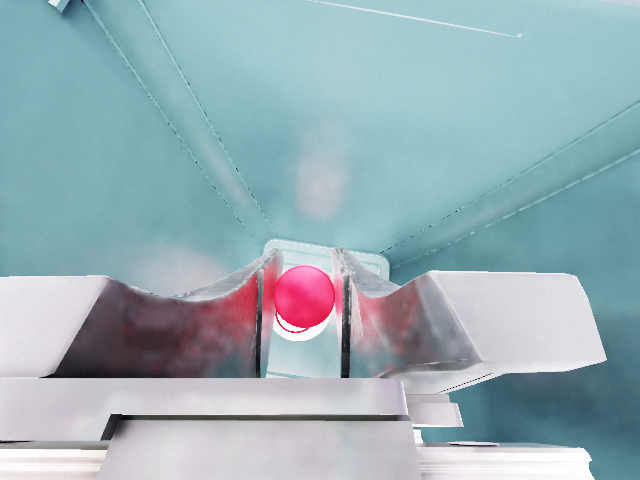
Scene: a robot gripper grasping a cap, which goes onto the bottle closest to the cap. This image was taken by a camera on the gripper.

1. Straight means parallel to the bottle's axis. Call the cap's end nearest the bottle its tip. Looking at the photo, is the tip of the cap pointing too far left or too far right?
It's pointing too far right.
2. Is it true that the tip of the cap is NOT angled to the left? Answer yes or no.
yes
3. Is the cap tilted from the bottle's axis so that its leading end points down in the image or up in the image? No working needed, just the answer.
up
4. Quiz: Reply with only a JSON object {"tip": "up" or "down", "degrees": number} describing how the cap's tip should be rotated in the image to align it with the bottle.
{"tip": "down", "degrees": 8.3}
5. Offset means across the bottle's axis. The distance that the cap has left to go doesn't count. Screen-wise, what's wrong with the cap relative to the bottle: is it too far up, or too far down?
It's too far up on the screen.
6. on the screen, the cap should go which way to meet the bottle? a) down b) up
a
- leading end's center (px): [306, 292]
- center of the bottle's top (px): [295, 311]
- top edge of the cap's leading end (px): [306, 263]
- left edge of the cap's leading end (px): [277, 292]
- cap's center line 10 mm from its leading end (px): [304, 295]
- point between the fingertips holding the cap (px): [306, 242]
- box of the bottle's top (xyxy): [277, 293, 313, 331]
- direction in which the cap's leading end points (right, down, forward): [0.03, 0.07, 1.00]
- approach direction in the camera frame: [-0.05, 0.22, 0.97]
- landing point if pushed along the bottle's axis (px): [306, 293]
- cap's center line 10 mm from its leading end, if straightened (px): [306, 292]
